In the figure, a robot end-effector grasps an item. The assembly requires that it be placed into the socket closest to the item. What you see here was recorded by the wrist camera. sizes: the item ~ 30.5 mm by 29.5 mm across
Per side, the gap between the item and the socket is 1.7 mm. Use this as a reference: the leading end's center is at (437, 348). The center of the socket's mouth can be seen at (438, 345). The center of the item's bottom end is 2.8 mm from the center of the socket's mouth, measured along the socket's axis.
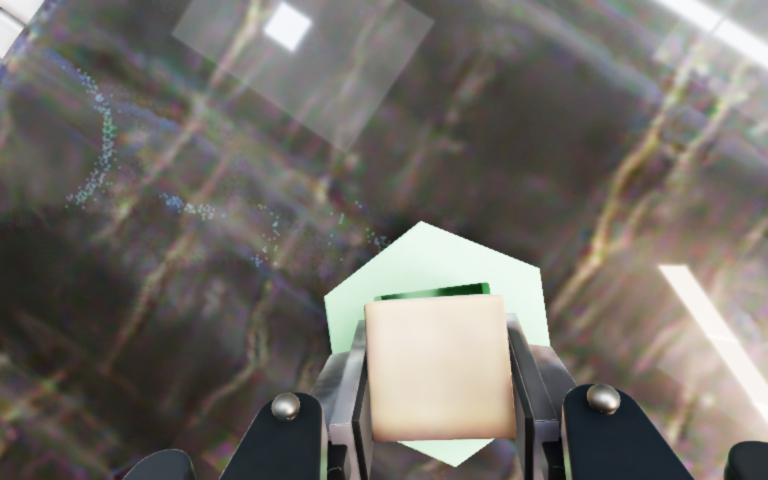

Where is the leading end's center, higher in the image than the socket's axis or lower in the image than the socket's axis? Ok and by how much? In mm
lower, 0.4 mm

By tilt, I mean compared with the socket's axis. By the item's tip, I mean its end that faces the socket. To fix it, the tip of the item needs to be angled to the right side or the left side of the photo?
It needs to be angled to the left side.

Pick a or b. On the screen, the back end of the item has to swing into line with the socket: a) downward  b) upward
a

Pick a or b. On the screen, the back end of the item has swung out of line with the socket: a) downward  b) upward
b

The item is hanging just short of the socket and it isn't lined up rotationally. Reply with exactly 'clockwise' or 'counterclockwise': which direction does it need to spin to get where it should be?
counterclockwise
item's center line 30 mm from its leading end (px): (437, 365)
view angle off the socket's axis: 15°
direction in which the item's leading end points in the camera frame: [0.12, 0.11, 0.99]
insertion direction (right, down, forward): [0.09, -0.03, 1.00]
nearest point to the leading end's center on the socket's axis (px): (438, 347)
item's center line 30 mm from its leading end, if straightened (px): (441, 384)
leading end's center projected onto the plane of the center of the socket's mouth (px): (437, 346)
